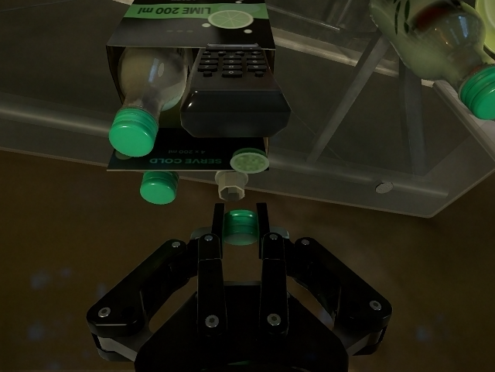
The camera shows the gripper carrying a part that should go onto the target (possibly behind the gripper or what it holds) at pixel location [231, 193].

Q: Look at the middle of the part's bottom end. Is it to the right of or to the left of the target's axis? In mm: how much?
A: Right, 6 mm
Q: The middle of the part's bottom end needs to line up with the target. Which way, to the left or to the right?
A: Left
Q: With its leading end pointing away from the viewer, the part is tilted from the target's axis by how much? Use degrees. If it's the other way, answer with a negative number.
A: -8
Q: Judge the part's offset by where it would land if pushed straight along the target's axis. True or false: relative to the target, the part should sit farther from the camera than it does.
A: False
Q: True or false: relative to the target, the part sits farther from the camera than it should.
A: True
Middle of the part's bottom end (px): x=240, y=217
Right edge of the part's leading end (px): x=258, y=217
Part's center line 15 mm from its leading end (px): x=240, y=237
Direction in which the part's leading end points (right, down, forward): [-0.02, -0.85, 0.52]
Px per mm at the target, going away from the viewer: 0.8
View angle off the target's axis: 52°
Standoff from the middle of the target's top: 19 mm
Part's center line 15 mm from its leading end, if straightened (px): x=240, y=235
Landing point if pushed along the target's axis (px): x=240, y=196
